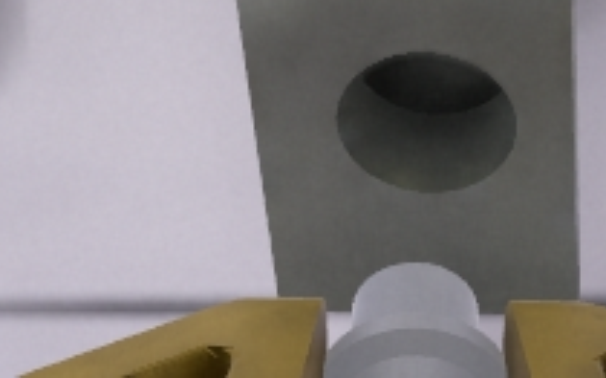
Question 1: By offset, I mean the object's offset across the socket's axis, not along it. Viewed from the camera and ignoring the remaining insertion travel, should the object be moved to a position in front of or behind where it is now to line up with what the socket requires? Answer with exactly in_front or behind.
in_front
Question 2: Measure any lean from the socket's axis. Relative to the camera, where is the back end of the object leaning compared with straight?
Toward the camera
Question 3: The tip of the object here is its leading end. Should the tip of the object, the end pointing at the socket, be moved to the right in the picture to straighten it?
Yes
